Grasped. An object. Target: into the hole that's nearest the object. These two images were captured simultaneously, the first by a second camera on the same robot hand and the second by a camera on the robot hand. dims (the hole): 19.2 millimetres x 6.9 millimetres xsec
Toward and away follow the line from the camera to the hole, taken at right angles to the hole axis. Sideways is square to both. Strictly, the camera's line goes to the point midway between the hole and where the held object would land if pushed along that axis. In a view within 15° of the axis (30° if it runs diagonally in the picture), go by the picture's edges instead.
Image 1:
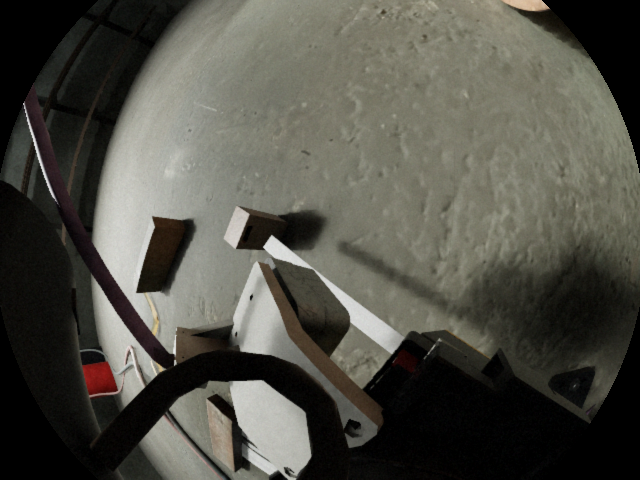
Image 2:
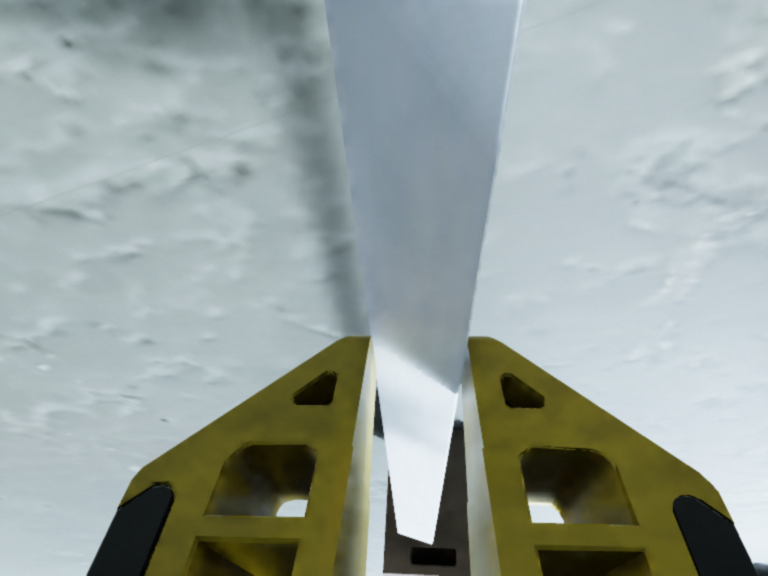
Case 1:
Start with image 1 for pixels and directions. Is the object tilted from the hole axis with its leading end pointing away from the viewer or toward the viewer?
away
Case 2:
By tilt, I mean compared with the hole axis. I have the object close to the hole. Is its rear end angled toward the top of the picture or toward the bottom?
Bottom
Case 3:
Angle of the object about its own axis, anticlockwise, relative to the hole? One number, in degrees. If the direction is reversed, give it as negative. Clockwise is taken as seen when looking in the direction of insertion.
-14.7
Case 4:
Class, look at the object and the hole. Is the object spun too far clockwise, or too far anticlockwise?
clockwise
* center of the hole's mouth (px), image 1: [247, 234]
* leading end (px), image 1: [267, 241]
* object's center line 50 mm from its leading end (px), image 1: [303, 271]
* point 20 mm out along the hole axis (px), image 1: [259, 243]
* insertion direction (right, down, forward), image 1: [-0.78, -0.46, 0.43]
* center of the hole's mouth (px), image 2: [433, 556]
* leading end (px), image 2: [415, 536]
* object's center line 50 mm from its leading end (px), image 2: [415, 511]
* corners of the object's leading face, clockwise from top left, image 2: [398, 528], [433, 539], [432, 544], [397, 533]
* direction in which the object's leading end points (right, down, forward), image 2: [0.04, 0.49, 0.87]
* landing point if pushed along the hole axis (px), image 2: [417, 555]
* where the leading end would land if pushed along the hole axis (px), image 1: [249, 228]
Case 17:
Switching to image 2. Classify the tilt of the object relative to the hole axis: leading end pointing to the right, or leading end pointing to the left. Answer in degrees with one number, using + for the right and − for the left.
-1.3
